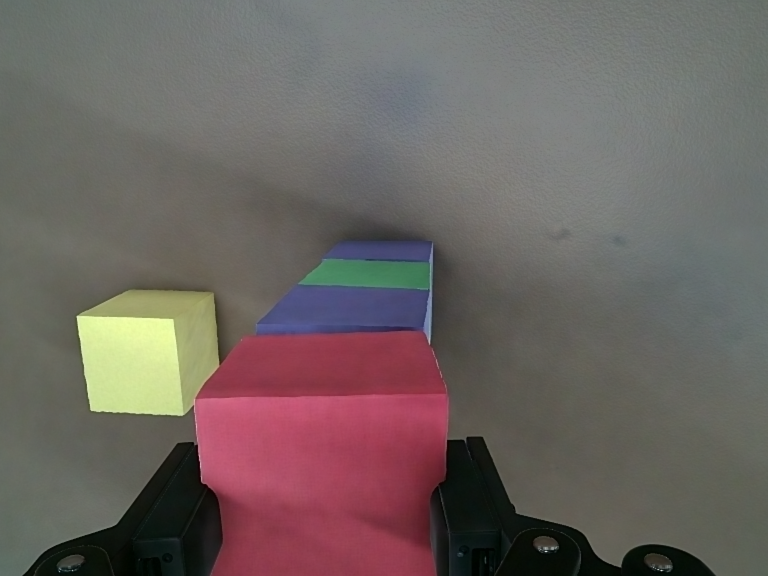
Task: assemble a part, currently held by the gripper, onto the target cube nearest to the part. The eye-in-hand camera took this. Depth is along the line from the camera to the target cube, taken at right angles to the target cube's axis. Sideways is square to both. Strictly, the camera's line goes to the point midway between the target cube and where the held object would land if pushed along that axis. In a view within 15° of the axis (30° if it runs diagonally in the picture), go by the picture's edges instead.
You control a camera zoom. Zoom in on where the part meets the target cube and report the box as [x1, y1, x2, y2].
[150, 220, 500, 570]
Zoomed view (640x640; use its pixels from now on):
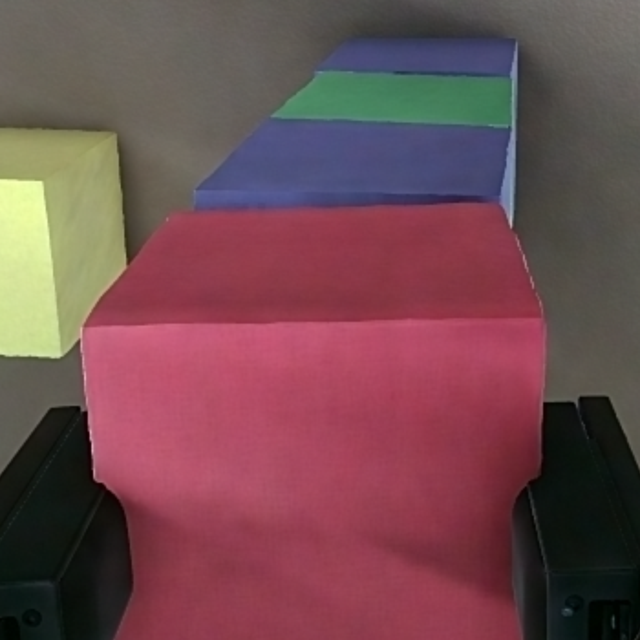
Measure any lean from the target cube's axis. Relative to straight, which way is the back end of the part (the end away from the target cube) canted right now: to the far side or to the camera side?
Camera side
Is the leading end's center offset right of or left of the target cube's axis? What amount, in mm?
Right, 0.3 mm
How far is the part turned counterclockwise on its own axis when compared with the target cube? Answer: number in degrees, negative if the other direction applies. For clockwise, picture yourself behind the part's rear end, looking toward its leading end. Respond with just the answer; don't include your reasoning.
1
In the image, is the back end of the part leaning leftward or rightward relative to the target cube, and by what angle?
Rightward, 6°
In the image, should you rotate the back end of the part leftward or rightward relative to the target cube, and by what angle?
Leftward, 6°
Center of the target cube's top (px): [347, 340]
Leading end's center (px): [341, 360]
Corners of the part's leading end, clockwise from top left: [167, 209], [502, 200], [504, 501], [187, 512]
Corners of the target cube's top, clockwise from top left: [189, 185], [503, 195], [498, 487], [206, 471]
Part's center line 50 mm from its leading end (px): [325, 504]
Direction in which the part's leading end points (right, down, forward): [-0.04, -0.18, 0.98]
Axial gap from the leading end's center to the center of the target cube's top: 8.1 mm
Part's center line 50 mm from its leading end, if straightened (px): [277, 525]
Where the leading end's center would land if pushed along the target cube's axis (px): [348, 341]
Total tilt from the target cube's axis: 9°
